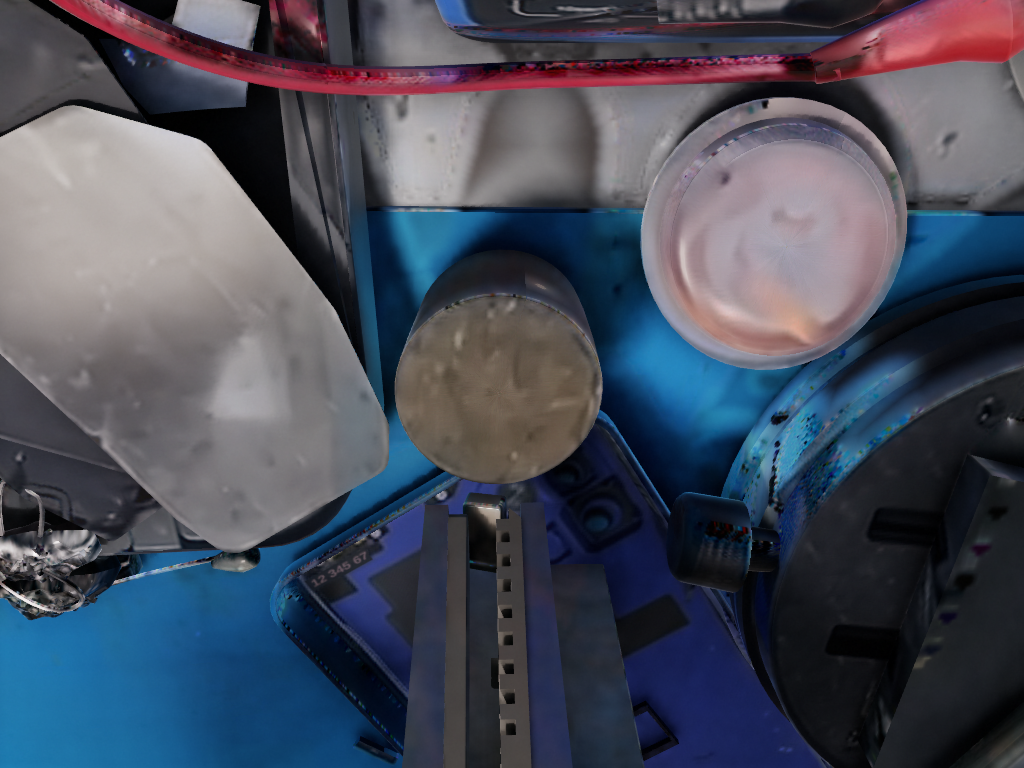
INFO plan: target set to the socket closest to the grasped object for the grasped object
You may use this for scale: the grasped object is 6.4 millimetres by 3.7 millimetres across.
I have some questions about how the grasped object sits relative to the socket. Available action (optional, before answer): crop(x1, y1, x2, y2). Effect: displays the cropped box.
crop(290, 460, 580, 750)
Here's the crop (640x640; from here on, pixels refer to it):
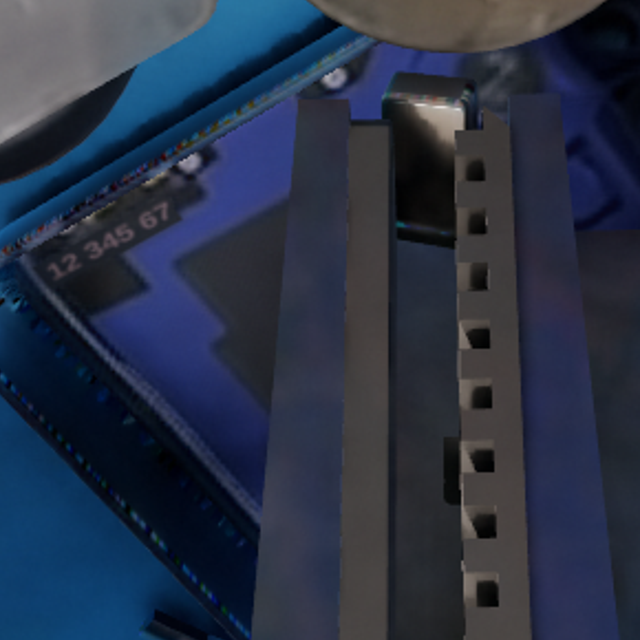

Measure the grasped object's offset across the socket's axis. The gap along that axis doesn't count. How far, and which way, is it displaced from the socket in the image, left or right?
5.8 mm left

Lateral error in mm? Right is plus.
-5.8 mm

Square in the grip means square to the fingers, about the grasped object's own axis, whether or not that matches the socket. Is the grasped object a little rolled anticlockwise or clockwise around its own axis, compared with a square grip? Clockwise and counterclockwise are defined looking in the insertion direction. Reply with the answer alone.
Clockwise

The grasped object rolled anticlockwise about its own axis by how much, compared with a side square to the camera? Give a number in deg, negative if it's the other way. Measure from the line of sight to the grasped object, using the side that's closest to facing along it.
-13

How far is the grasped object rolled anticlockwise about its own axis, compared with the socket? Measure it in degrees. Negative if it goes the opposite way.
-13

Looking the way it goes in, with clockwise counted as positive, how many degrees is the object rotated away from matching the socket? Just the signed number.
+13

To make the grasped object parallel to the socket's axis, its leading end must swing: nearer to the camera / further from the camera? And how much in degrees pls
0 degrees

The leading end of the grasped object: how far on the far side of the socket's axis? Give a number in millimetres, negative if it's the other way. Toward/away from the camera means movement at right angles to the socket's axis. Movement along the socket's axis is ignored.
-1.9

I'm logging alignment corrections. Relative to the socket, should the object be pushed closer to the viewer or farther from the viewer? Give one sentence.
It should be pushed farther from the viewer.

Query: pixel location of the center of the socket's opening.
[508, 469]

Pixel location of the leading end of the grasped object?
[431, 233]

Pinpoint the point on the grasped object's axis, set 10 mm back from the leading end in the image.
[430, 118]

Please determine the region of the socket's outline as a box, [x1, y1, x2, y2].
[443, 434, 576, 505]

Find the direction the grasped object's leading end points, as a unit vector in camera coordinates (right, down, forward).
[-0.01, 0.92, 0.40]

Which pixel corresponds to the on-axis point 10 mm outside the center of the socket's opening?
[508, 369]

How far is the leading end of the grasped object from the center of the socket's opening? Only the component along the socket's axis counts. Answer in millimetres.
24.3 mm

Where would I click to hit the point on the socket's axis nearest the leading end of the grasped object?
[509, 218]

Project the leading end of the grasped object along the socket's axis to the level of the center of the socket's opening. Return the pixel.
[435, 486]

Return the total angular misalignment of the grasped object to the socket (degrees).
0
